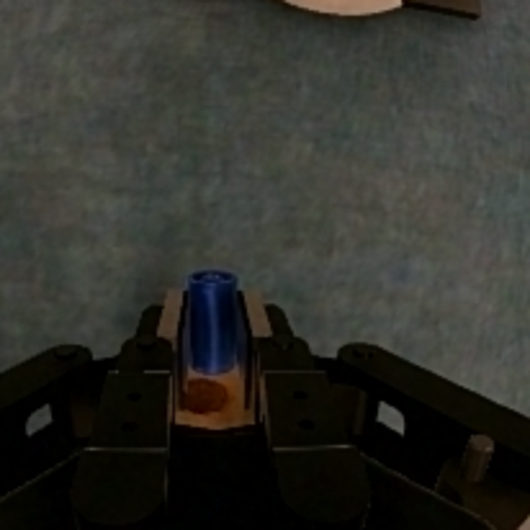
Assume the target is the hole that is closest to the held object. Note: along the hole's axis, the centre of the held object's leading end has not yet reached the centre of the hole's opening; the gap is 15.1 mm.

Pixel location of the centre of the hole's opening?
[201, 395]
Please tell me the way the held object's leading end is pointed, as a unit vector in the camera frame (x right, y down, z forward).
[0.00, 0.98, 0.19]
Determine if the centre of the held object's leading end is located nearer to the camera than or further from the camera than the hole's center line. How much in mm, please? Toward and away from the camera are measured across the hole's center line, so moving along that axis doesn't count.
Nearer, 2.7 mm
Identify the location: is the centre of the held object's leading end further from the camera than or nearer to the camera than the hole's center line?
Nearer
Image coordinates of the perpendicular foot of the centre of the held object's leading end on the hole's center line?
[203, 360]
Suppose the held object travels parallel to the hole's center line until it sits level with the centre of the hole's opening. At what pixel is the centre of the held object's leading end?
[210, 400]
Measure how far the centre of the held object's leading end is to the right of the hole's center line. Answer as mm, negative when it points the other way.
3.3
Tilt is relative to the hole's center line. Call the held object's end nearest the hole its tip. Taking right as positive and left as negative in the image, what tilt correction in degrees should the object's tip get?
-4°
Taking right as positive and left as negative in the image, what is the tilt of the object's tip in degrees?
4°
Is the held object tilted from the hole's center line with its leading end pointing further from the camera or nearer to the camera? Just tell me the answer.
Nearer
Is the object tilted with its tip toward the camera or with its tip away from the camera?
It's tilted 8° with its tip toward the camera.
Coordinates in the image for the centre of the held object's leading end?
[212, 365]
